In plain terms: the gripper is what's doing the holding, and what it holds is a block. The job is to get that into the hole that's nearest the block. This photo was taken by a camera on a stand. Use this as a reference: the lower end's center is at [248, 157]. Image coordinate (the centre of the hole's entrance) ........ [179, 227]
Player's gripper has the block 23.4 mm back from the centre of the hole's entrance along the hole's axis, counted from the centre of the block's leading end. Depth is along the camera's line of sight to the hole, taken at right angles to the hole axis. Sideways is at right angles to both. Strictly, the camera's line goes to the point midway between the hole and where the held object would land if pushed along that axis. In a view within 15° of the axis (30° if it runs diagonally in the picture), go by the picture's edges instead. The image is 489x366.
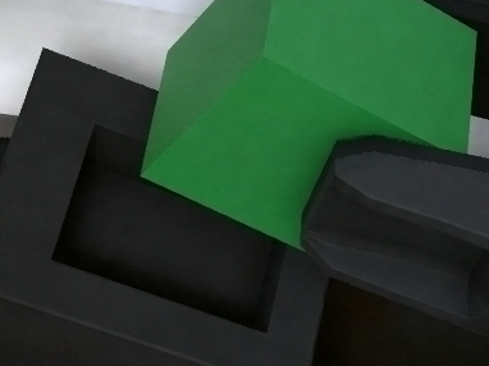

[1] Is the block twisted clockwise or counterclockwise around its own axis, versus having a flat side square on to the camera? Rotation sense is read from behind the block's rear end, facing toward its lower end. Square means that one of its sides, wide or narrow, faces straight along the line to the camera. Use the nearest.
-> Counterclockwise

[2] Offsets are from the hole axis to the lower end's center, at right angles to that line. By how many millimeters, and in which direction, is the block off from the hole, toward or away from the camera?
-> 4.5 mm away from the camera

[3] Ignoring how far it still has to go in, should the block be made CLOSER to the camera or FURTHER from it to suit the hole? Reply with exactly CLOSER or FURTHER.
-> CLOSER

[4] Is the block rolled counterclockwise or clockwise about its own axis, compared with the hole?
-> Counterclockwise

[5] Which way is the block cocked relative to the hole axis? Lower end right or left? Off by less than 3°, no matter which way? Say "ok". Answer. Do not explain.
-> Left

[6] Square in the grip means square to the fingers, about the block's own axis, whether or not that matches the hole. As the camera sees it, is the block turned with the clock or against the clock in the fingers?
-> with

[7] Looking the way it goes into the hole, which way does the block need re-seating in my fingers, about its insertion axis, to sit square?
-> Counterclockwise
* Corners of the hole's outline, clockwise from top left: [94, 123], [297, 198], [266, 333], [51, 259]
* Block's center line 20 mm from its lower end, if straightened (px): [286, 94]
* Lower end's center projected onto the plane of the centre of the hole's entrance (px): [209, 221]
